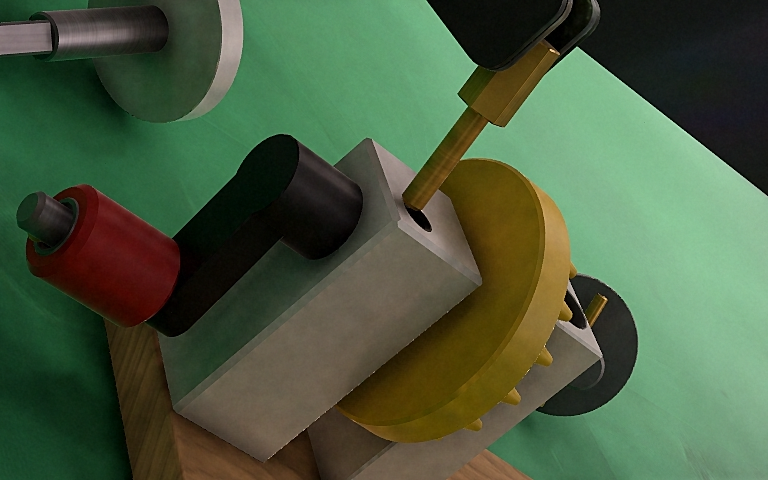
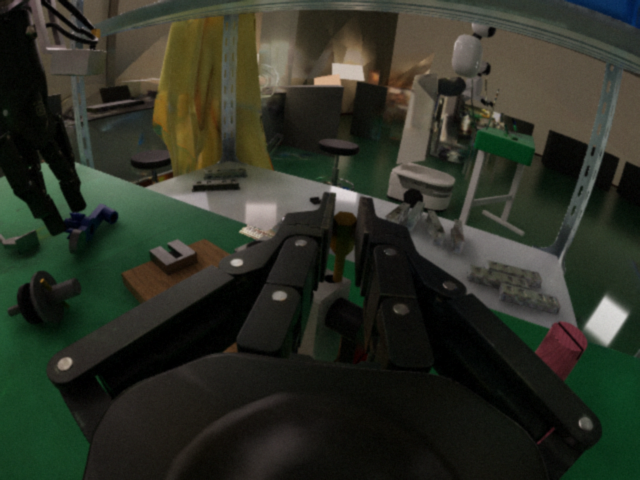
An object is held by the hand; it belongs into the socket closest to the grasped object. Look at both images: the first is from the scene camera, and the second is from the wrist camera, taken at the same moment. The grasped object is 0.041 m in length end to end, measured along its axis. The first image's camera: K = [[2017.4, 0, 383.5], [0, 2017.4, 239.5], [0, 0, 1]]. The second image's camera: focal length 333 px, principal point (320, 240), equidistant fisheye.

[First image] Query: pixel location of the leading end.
(409, 205)
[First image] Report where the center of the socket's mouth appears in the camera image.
(418, 216)
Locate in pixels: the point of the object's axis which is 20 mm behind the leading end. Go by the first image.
(471, 123)
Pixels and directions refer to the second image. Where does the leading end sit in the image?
(337, 280)
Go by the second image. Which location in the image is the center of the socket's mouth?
(331, 278)
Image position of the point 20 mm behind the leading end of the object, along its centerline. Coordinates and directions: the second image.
(341, 252)
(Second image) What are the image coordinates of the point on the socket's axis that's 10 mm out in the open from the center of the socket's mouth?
(333, 263)
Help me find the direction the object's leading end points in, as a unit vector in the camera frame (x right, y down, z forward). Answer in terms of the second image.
[-0.05, 0.75, 0.66]
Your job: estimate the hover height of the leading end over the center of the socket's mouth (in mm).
0.9
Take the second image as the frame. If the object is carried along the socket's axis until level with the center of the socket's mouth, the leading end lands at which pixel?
(337, 281)
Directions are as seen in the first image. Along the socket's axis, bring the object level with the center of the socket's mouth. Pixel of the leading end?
(406, 208)
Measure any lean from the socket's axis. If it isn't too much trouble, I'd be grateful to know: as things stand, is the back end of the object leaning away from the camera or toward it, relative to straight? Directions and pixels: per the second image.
Toward
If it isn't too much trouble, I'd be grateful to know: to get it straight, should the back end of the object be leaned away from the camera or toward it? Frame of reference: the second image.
Away
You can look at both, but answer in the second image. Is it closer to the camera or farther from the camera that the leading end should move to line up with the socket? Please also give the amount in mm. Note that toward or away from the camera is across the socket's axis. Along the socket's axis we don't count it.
1.6 mm farther
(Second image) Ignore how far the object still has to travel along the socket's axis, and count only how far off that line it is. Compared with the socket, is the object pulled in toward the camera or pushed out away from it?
Pulled in
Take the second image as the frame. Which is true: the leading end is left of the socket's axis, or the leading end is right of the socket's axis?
Right
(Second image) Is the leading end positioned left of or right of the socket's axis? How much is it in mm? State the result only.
3.3 mm right
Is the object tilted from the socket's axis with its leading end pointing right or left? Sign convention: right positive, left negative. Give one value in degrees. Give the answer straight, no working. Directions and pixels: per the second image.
1
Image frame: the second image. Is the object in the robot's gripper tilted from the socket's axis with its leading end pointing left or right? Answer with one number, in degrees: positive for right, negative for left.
1
